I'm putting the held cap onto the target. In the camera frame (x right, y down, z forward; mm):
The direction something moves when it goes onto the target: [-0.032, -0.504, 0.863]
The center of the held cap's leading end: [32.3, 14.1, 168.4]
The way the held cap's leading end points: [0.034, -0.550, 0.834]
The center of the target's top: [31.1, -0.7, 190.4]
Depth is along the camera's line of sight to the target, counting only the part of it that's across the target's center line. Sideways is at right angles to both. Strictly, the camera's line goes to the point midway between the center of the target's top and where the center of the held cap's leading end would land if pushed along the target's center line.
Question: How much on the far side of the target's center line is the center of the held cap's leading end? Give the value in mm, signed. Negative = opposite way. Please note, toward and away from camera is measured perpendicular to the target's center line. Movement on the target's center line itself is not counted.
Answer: +1.6

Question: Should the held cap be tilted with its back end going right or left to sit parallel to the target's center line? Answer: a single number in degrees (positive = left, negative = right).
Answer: -5

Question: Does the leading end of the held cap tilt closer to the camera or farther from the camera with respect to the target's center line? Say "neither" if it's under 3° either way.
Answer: neither
